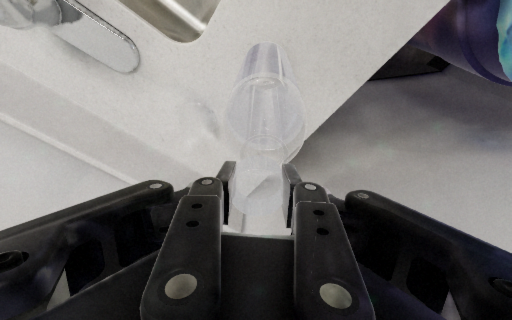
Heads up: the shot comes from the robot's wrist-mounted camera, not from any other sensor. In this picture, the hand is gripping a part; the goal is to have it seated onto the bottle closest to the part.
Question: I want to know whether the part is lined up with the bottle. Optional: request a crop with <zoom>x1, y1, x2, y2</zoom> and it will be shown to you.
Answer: <zoom>200, 100, 310, 210</zoom>
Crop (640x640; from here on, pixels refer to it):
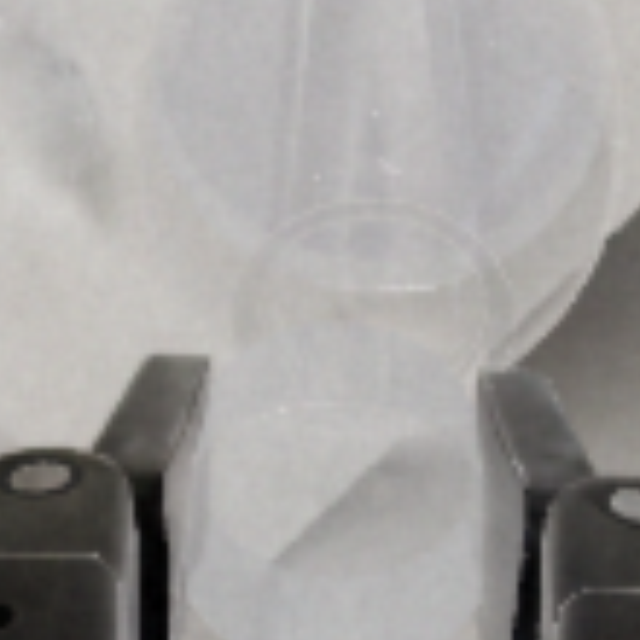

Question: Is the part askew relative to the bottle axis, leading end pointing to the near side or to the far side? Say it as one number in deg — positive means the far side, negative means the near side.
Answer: 12

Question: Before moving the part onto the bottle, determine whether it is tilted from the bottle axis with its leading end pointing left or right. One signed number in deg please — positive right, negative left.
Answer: -1

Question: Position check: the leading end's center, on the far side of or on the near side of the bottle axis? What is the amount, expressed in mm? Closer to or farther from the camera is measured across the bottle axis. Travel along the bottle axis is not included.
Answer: Near side, 0.4 mm

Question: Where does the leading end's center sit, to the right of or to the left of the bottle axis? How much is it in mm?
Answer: Left, 3.2 mm
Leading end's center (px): (337, 455)
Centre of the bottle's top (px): (371, 331)
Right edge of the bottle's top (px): (515, 337)
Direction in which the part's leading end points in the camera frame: [0.03, -0.39, 0.92]
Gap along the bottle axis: 23.5 mm
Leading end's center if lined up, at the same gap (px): (368, 460)
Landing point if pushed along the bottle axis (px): (344, 327)
